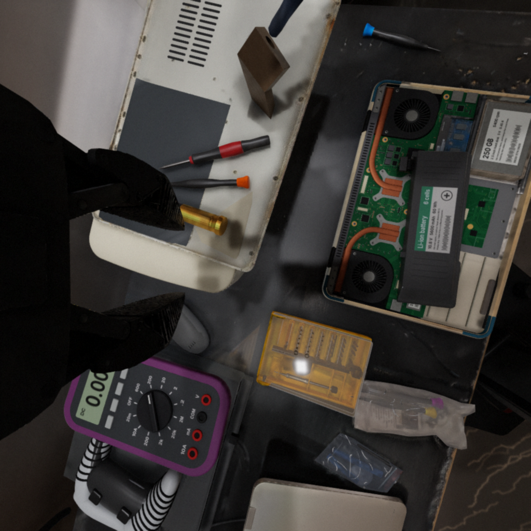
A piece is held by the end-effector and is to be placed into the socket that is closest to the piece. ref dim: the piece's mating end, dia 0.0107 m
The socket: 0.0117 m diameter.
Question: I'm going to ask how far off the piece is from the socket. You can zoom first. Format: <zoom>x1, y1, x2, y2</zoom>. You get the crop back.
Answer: <zoom>220, 0, 320, 100</zoom>
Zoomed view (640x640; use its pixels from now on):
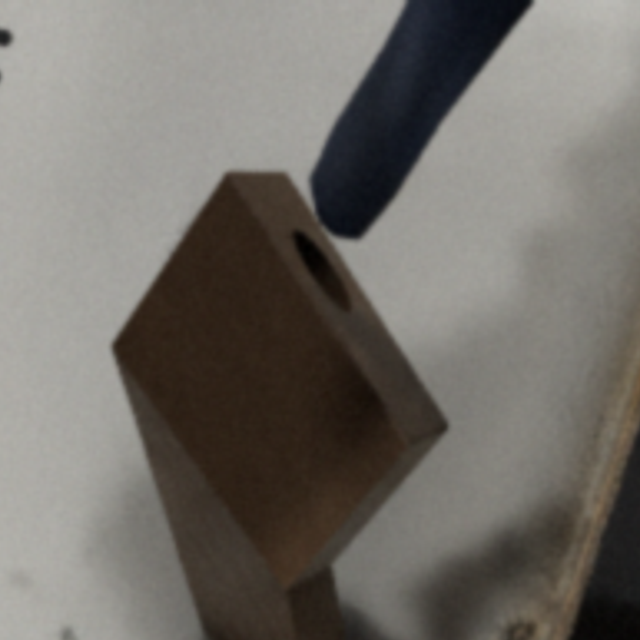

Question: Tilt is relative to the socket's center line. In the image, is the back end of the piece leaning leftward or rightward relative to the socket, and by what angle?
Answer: Leftward, 4°

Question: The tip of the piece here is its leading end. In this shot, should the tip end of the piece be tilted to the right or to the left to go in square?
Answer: It should be tilted to the left.

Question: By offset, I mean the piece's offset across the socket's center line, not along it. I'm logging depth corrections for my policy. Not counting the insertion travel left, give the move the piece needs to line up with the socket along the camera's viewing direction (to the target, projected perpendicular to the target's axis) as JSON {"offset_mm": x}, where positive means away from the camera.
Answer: {"offset_mm": 7.4}

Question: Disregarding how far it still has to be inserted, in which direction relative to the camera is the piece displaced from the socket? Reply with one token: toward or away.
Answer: toward

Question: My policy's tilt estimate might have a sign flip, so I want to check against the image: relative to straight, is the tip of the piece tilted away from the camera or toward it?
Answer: The tip is tilted away from the camera.

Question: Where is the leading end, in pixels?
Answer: [326, 222]

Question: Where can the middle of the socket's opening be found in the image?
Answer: [322, 271]

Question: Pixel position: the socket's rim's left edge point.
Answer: [293, 230]

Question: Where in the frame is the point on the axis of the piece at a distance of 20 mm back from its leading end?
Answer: [426, 63]

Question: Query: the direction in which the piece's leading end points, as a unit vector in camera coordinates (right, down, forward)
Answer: [-0.62, 0.31, 0.72]

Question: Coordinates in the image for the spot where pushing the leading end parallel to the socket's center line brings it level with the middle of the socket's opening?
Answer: [298, 261]
